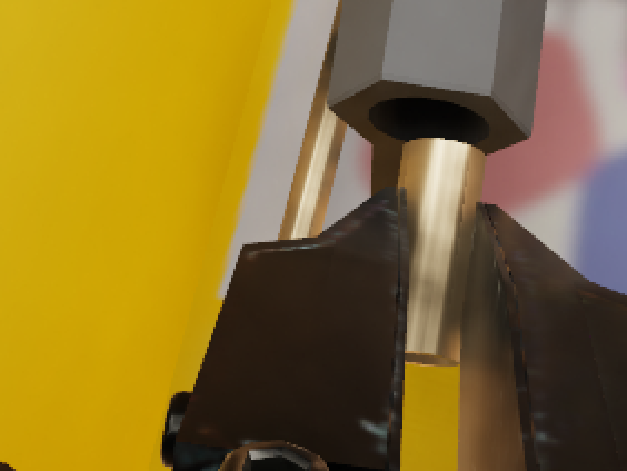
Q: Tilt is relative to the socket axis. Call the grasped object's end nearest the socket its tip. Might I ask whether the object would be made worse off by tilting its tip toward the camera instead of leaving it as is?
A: Yes
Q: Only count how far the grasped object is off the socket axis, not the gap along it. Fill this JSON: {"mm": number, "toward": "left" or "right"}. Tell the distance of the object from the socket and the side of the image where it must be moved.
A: {"mm": 1.9, "toward": "left"}
